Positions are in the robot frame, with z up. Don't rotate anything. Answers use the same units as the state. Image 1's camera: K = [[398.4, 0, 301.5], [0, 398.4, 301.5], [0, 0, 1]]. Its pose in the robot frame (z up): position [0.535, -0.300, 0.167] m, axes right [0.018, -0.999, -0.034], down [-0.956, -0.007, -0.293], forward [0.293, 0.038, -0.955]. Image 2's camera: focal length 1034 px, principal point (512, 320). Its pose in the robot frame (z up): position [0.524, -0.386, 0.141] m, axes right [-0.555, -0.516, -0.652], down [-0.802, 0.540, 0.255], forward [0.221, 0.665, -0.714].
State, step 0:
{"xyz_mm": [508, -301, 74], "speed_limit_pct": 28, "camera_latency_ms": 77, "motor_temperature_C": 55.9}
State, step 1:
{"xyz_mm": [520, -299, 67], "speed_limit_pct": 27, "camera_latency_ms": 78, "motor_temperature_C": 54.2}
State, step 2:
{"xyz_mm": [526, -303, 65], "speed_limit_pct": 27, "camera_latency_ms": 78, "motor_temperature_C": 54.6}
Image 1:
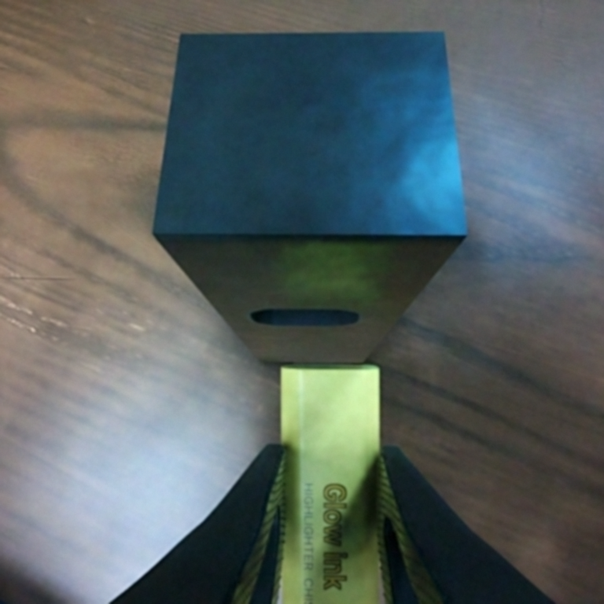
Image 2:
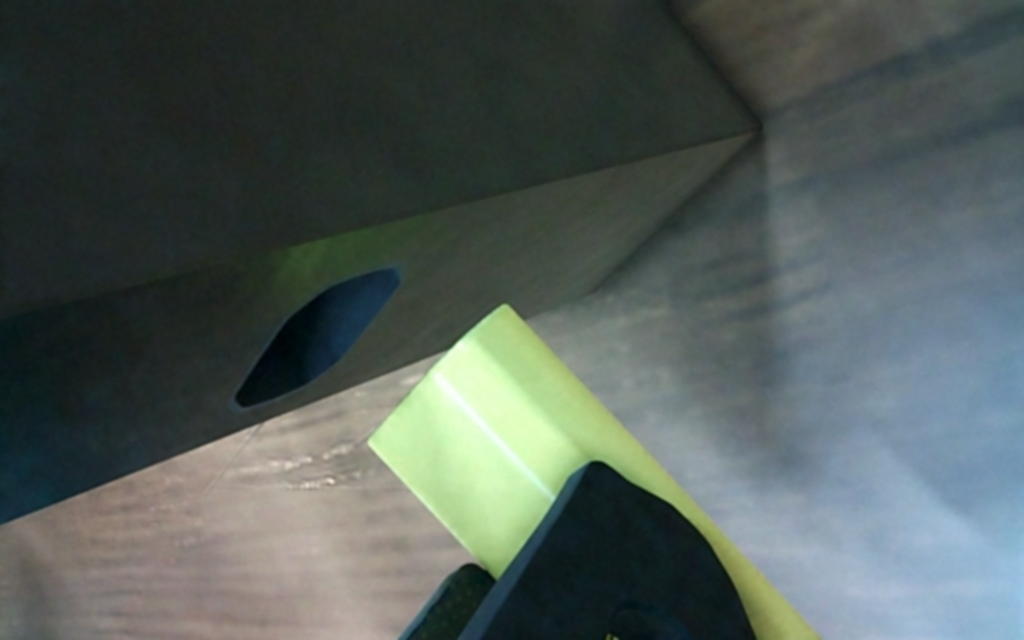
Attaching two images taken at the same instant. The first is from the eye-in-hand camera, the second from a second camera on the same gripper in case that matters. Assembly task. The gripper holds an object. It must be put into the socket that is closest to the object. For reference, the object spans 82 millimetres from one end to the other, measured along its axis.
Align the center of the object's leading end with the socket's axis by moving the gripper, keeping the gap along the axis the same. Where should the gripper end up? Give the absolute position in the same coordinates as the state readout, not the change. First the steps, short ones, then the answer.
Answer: Now at [526, -303, 65]
Move by [0, 6, 6]
x: 526 + 0 = 526
y: -303 + 6 = -297
z: 65 + 6 = 71
Final answer: [526, -297, 71]

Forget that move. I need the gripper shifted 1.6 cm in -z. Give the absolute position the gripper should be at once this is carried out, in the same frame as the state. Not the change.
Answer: [526, -303, 49]

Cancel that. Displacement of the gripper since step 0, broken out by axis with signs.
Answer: [18, -2, -9]
